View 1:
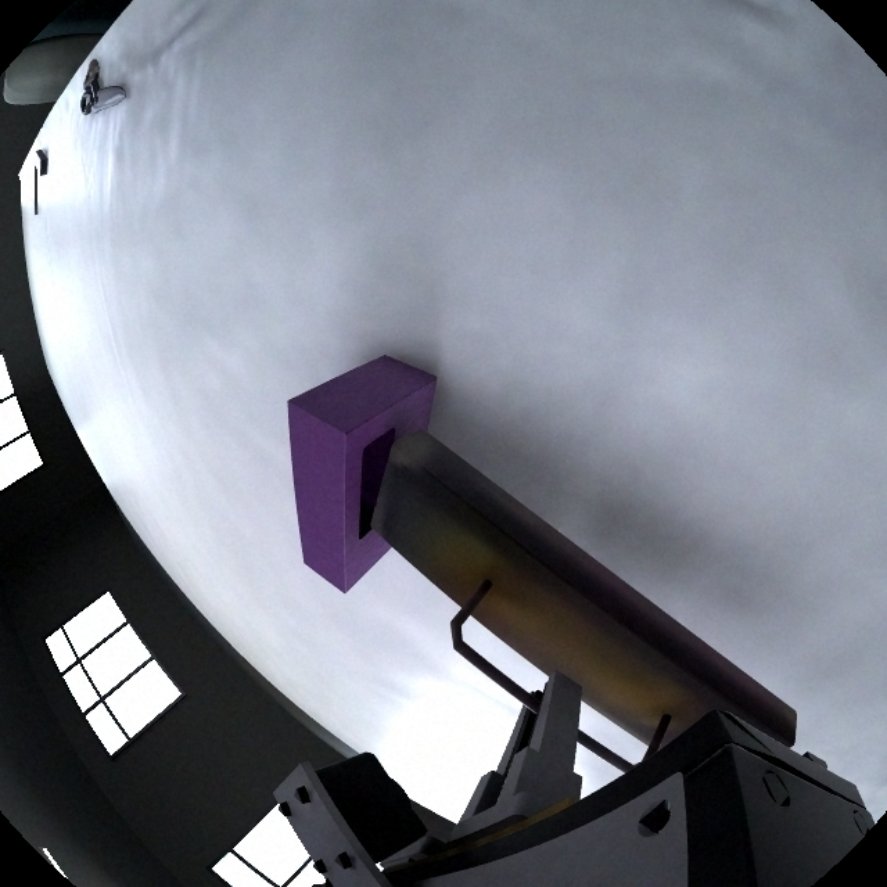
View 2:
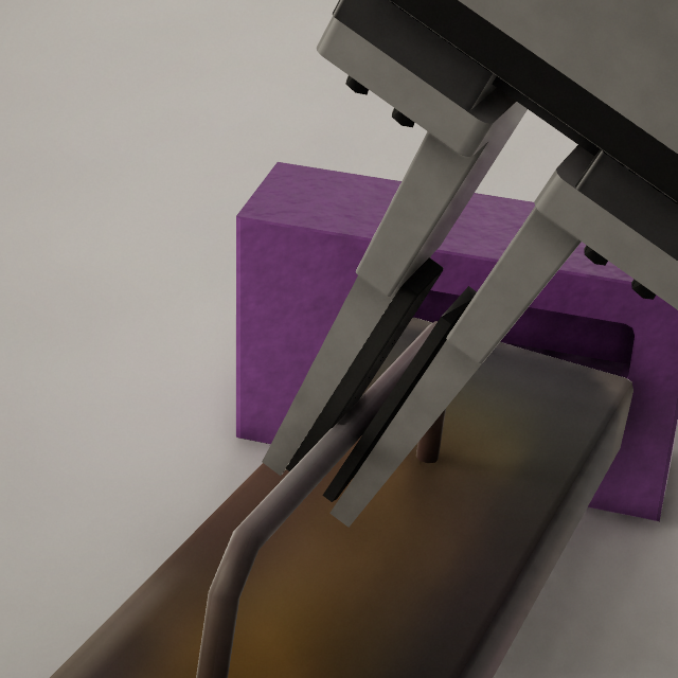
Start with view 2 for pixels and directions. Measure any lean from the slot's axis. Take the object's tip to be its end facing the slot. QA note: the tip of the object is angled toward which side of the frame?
Right
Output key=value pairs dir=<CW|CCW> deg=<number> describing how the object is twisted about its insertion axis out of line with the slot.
dir=CW deg=3
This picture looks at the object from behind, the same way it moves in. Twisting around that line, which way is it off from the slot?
Clockwise.
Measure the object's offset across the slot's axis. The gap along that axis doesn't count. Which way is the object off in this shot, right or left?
It's off to the right.
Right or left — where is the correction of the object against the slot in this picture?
Left
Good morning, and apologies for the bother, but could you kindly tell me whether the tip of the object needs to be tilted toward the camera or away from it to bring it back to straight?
Toward
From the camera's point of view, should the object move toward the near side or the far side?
Toward the near side.
